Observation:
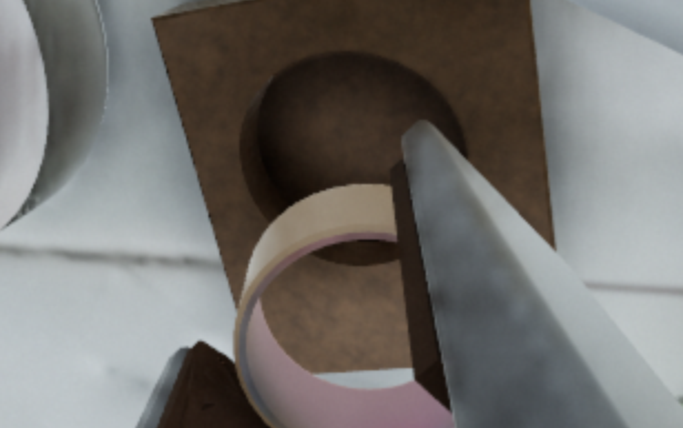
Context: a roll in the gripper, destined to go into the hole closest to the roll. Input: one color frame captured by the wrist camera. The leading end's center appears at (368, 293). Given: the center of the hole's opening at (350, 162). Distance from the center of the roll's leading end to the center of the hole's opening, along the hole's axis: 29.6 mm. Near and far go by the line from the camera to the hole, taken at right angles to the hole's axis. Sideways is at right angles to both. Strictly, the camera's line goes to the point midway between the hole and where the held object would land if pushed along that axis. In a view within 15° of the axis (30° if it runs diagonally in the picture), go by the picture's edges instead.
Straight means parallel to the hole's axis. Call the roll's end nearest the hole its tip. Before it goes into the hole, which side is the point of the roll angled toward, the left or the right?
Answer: It's angled toward the left.
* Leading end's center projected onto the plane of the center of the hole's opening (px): (398, 207)
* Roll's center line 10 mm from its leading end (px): (368, 326)
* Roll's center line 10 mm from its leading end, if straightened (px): (354, 332)
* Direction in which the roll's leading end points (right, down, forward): [0.02, -0.37, 0.93]
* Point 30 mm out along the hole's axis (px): (307, 239)
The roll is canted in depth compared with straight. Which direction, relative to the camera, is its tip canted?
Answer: Away from the camera
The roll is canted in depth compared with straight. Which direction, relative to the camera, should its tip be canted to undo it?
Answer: Toward the camera
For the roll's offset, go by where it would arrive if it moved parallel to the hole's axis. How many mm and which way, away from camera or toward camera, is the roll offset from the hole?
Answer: 3.9 mm away from the camera.
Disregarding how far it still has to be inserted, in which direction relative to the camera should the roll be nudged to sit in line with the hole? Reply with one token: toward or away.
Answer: toward
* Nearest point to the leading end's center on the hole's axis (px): (308, 238)
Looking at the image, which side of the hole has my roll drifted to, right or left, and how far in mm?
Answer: Right, 10.1 mm
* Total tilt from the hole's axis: 11°
